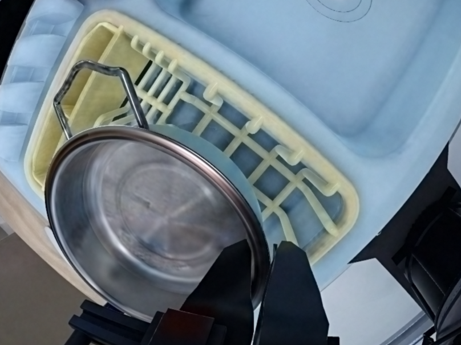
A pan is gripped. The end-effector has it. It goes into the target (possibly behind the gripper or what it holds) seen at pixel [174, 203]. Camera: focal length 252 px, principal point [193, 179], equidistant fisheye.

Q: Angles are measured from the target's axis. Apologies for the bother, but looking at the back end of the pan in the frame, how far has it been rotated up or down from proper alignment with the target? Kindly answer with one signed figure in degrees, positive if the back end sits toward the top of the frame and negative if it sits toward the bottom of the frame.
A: -7°
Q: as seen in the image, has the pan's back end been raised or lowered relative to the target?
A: it's been lowered.
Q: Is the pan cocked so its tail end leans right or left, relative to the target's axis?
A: Left
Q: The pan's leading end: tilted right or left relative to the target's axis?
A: Right
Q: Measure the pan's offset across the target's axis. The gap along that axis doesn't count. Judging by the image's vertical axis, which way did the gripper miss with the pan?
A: Down
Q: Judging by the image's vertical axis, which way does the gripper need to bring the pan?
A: Up
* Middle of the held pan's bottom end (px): [166, 217]
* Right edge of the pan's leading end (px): [258, 231]
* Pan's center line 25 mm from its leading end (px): [141, 248]
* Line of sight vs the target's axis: 28°
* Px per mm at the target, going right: 1.8
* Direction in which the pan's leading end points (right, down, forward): [0.33, -0.40, 0.86]
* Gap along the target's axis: 15 mm
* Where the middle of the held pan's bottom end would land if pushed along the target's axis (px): [175, 205]
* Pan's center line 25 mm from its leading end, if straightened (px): [147, 243]
